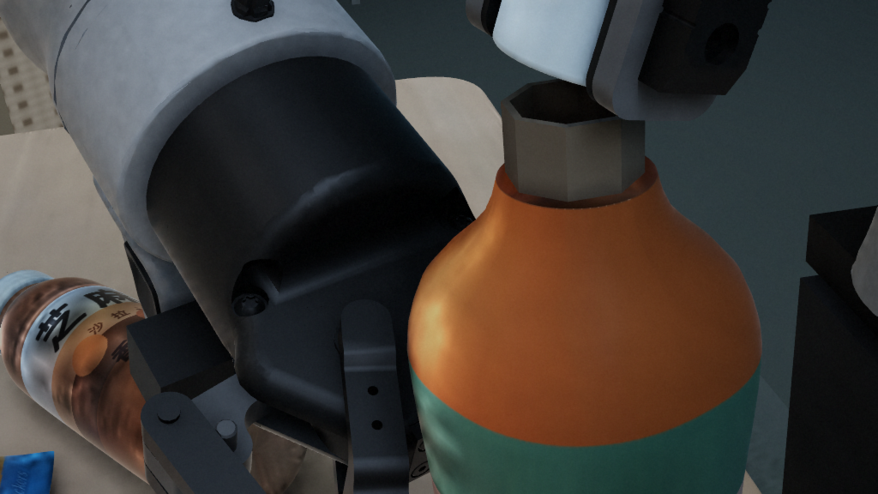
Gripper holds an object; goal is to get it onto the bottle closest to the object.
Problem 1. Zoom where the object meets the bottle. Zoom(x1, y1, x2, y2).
zoom(430, 0, 670, 240)
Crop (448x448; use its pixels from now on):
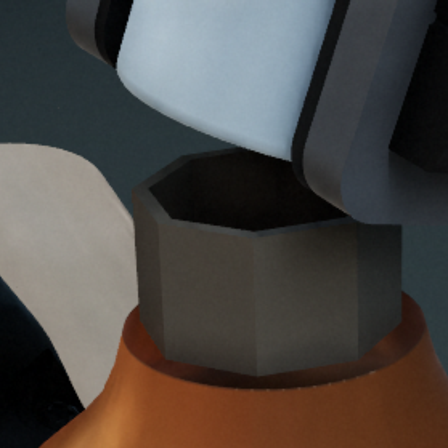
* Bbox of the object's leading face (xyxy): [114, 60, 434, 180]
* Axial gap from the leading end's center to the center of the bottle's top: 6.7 mm
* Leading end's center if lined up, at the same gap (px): (263, 116)
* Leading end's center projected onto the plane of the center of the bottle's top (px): (274, 187)
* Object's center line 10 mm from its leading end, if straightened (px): (271, 7)
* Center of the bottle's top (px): (265, 186)
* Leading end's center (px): (273, 117)
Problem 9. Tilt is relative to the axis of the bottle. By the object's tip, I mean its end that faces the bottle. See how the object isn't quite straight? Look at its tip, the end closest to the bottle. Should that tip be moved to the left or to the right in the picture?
Right
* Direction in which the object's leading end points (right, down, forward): [-0.25, 0.88, 0.41]
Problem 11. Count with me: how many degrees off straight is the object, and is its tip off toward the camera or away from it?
5 degrees, toward the camera.
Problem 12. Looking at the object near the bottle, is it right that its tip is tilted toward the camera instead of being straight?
Yes
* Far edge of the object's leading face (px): (268, 78)
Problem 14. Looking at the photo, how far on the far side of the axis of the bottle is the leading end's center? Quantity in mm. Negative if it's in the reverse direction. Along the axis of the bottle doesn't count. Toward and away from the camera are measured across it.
-0.4
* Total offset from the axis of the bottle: 1.0 mm
